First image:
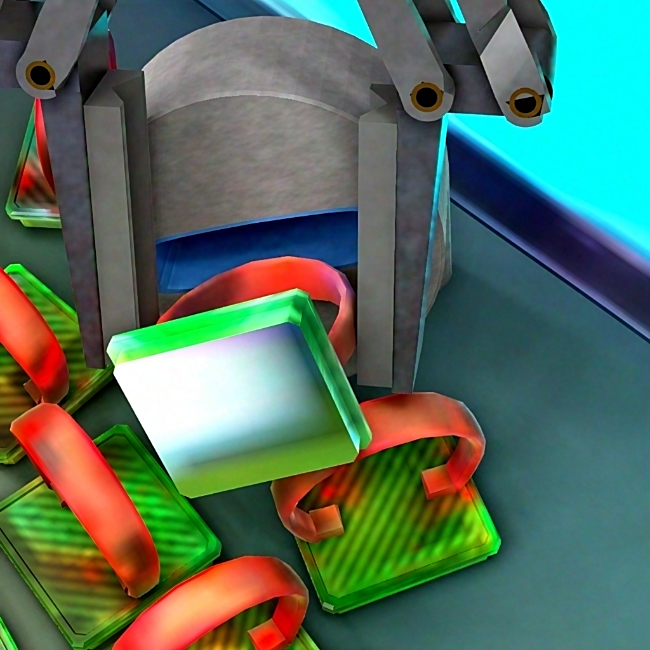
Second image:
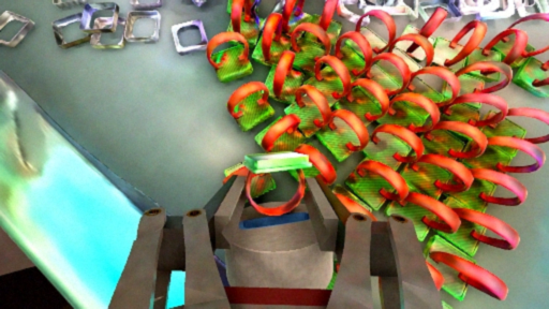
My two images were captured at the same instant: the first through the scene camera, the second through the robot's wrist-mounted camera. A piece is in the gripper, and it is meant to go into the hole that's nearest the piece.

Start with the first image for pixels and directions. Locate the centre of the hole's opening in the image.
[263, 251]
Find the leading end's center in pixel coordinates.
[263, 279]
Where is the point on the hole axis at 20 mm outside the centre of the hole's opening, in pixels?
[252, 304]
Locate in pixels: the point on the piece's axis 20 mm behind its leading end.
[252, 332]
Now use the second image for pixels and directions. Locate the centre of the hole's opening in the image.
[277, 219]
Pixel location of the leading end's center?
[277, 213]
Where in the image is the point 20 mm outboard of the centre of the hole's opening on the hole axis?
[276, 194]
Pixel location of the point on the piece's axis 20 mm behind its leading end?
[276, 189]
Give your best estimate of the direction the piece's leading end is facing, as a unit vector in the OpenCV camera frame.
[0.05, 0.99, 0.12]
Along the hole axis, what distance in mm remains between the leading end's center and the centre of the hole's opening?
2.3 mm
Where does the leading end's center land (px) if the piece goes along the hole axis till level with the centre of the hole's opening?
[277, 216]
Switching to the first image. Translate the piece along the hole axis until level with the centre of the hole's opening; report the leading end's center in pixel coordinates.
[264, 273]
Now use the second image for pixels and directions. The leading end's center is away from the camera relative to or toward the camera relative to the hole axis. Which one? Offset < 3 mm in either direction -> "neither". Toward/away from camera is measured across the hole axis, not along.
Away
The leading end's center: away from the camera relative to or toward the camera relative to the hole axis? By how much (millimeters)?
6.3 mm away
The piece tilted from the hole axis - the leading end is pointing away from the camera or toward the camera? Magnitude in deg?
1 degree away
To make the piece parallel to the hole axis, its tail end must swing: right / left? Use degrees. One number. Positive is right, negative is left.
0
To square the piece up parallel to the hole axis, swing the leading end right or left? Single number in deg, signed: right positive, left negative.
0
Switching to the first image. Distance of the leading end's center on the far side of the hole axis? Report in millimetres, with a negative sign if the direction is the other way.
6.2
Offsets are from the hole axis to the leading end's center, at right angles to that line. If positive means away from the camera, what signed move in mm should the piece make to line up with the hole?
-6.2 mm
